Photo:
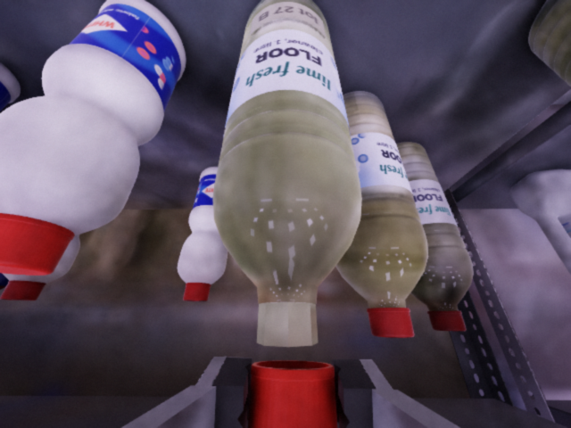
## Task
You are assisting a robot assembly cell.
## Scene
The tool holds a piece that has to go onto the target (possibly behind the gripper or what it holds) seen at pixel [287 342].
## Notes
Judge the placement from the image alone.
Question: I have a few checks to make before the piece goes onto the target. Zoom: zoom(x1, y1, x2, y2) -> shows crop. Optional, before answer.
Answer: zoom(210, 298, 340, 428)
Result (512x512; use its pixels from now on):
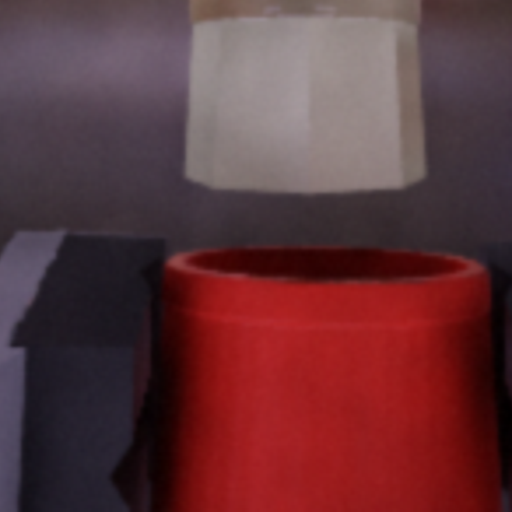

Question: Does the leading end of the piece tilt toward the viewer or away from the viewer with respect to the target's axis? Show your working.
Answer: Leading end at (325, 261)
10 mm back along its center line: (325, 401)
If it were straight, that would be at (326, 399)
The difference has a component of 3.3 px toward the viewer
At about 4.11 px/mm, that's 3.3 / 4.11 = 0.8 mm
Its back end leans asin(0.8 / 10) = 5° that way, so its leading end points away from the viewer
So: away
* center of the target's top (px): (304, 177)
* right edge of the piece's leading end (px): (488, 264)
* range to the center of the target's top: 9.9 cm
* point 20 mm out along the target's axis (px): (304, 428)
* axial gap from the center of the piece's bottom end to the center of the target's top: 6.1 mm
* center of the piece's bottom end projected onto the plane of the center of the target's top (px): (324, 185)
